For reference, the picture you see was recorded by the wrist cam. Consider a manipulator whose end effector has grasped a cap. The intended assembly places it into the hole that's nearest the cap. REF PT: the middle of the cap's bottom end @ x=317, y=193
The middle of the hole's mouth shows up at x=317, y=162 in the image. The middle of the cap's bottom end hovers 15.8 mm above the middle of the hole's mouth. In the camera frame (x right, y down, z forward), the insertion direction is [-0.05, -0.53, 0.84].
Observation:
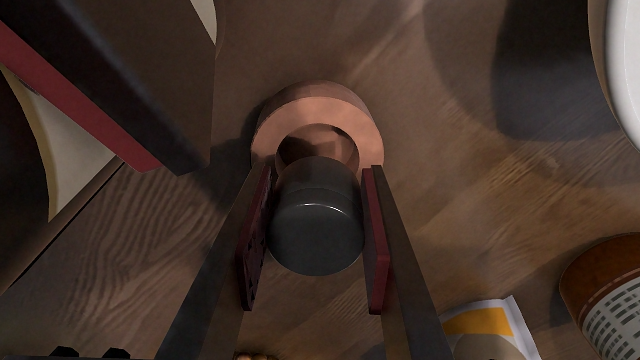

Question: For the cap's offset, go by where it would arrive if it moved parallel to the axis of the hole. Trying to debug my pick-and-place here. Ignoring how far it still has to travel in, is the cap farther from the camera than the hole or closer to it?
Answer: Farther

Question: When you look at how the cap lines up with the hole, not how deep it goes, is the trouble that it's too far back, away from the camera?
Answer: Yes

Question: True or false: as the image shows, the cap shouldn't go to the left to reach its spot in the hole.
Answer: True

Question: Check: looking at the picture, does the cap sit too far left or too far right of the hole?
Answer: Too far left

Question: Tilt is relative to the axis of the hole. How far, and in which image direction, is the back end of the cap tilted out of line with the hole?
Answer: 4° to the left

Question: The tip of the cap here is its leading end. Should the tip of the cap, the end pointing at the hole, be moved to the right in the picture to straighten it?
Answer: No

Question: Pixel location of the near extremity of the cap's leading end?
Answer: x=314, y=156

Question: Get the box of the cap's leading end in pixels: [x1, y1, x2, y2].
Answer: [275, 156, 360, 227]

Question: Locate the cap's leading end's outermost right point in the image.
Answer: x=360, y=192

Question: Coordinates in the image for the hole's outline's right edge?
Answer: x=359, y=159

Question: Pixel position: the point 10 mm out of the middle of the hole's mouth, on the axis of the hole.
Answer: x=318, y=175

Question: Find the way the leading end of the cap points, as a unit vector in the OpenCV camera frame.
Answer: [0.03, -0.52, 0.86]

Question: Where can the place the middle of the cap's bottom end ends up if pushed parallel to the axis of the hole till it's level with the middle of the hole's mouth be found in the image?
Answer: x=315, y=171

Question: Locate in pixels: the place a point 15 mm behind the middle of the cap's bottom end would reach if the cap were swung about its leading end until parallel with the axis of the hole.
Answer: x=319, y=219
